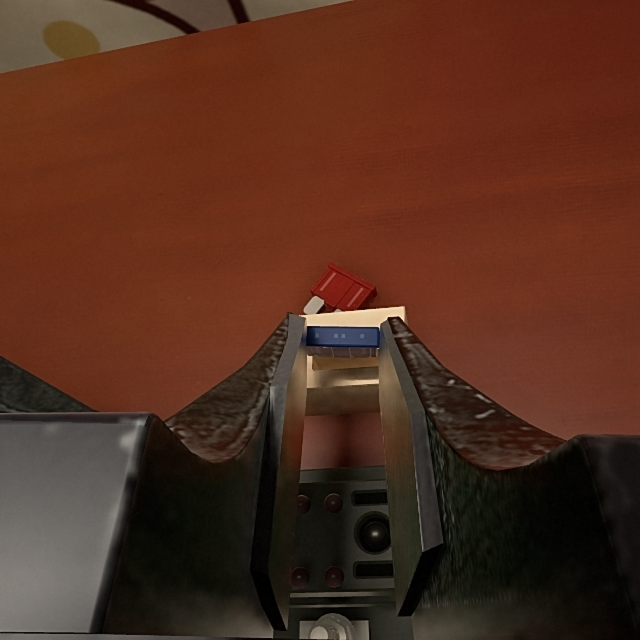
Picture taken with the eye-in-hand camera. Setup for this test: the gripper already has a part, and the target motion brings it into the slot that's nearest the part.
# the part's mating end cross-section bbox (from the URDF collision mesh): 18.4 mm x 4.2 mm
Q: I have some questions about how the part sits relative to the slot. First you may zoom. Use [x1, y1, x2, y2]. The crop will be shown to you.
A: [270, 290, 400, 420]
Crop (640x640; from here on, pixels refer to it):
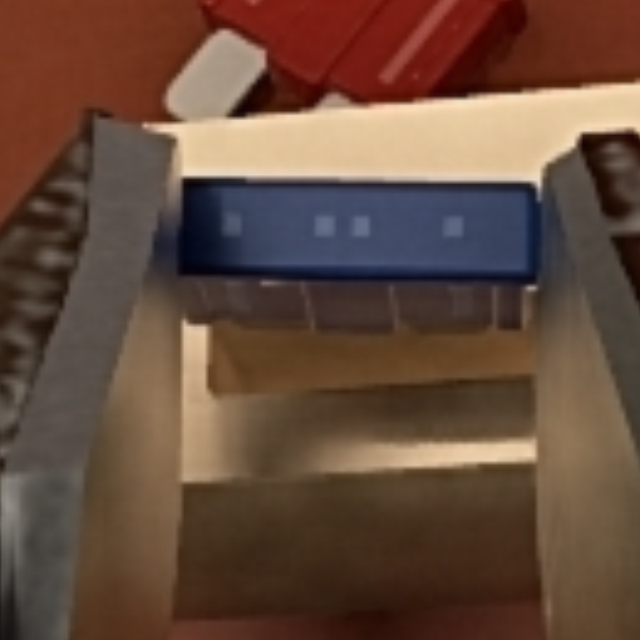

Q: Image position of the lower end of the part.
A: [361, 326]

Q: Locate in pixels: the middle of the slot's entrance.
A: [375, 343]

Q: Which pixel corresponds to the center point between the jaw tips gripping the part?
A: [350, 109]

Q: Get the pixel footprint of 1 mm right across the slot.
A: 17.7

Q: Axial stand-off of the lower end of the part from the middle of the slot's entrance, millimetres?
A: 2 mm

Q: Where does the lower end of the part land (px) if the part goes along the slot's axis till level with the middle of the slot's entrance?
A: [368, 343]

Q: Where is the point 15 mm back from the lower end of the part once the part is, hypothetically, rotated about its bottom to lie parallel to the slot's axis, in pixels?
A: [309, 204]

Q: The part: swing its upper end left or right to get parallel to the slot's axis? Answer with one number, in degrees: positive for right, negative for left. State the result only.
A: -3

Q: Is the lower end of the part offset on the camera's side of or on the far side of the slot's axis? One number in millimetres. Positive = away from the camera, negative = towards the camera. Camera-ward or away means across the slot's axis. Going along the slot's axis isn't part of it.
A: 0

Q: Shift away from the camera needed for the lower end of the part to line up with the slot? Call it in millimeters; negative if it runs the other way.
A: 0

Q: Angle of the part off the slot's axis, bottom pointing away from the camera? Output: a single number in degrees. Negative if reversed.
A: 12

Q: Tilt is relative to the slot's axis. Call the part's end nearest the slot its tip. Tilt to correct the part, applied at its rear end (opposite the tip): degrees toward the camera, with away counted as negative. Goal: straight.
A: -12°

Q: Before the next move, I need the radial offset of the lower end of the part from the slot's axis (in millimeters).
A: 0 mm
